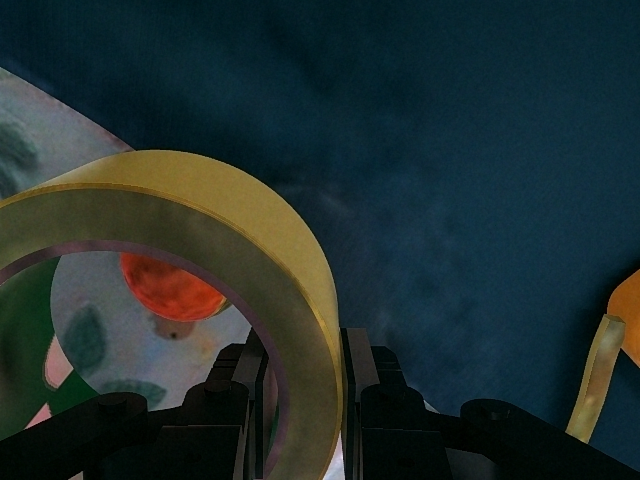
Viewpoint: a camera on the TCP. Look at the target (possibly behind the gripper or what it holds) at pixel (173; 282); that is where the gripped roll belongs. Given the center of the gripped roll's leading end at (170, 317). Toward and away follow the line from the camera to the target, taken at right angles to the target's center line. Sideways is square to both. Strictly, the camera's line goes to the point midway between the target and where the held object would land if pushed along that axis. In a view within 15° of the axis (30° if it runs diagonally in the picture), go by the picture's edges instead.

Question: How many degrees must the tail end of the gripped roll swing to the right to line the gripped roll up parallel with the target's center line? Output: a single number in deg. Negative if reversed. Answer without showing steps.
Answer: 2
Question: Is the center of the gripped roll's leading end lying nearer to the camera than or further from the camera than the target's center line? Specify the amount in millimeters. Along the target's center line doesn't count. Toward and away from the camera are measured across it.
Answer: further, 1.9 mm
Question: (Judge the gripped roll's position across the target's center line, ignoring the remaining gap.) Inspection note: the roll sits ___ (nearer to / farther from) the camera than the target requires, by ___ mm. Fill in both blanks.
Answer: Farther from, 1.9 mm
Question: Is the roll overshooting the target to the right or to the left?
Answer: right
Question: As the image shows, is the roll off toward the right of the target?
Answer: Yes
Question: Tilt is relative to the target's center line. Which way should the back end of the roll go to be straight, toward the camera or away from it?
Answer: Away from the camera, by 3°.
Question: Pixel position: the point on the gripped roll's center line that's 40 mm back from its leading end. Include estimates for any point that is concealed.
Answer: (129, 386)
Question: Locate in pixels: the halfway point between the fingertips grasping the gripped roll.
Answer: (308, 372)
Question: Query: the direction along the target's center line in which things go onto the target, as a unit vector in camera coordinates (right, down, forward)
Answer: [0.00, -0.35, 0.94]
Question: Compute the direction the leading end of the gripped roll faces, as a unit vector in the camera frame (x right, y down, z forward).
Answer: [0.01, -0.29, 0.96]
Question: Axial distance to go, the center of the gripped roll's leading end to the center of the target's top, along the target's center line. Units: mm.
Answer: 17.5 mm
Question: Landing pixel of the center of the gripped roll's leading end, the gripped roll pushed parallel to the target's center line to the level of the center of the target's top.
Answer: (183, 292)
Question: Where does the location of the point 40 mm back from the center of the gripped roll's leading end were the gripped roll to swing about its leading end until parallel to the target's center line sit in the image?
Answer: (131, 394)
